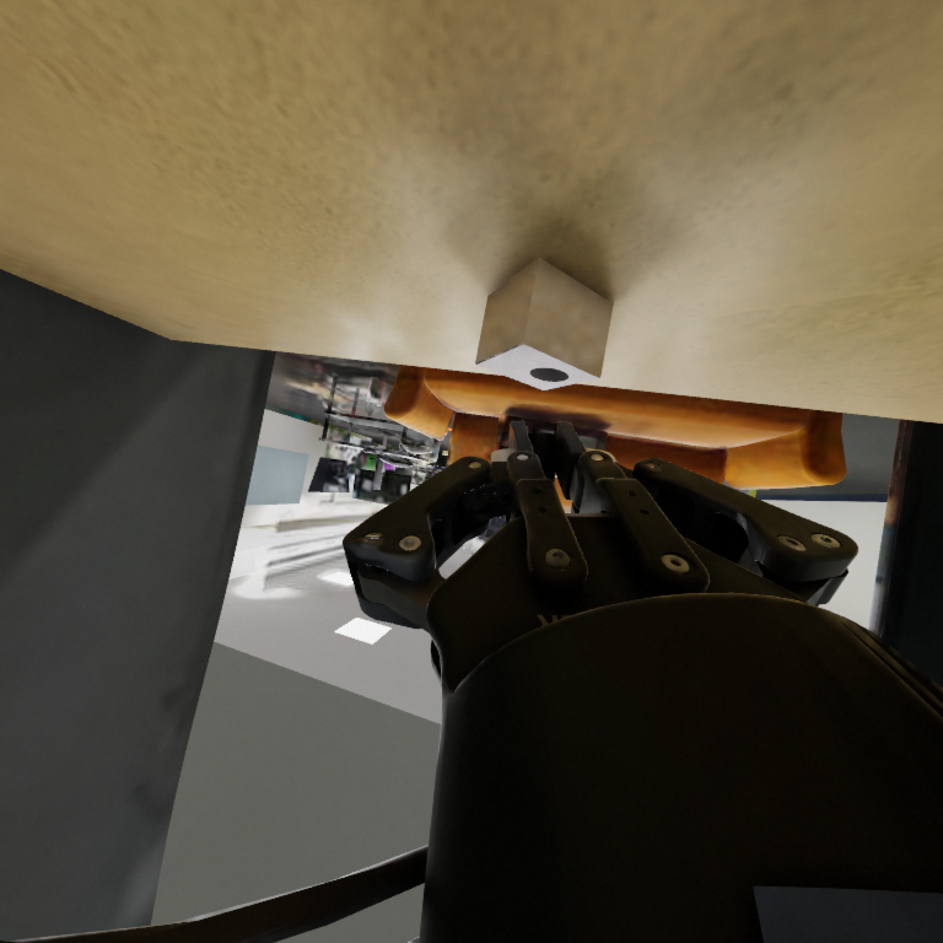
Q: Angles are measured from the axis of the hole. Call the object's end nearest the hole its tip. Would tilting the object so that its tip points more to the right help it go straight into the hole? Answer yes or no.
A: yes
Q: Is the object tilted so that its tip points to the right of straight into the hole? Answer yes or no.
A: no
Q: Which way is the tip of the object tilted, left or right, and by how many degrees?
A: Left, 10 degrees
